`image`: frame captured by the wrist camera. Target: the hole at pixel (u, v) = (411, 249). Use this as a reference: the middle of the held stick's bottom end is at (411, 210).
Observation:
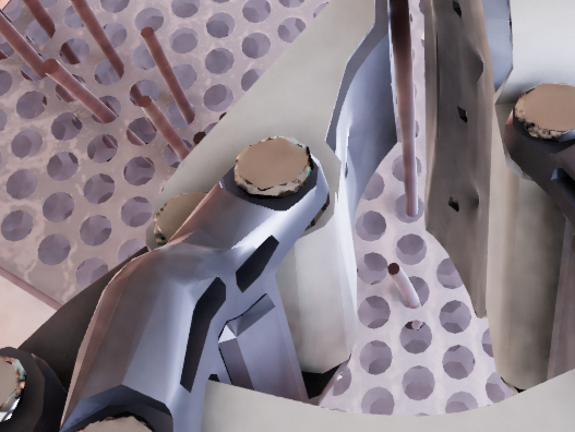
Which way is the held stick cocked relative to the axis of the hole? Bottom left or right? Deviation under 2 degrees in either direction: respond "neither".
neither
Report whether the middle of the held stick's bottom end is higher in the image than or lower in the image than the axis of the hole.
Higher
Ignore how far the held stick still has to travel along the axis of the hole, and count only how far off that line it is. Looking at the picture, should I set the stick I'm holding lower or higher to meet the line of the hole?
lower
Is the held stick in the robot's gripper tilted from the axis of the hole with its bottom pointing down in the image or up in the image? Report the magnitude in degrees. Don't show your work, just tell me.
0 degrees
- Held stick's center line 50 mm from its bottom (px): (408, 148)
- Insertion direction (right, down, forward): [-0.03, 0.40, 0.92]
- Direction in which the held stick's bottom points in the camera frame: [-0.03, 0.40, 0.91]
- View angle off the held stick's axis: 15 degrees
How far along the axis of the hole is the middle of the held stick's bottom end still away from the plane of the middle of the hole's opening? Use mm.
Hard to tell when looking along the axis: roughly 0 to 13 mm. A side view would settle it.
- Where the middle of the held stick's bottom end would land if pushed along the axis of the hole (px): (412, 214)
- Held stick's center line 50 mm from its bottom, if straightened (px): (409, 150)
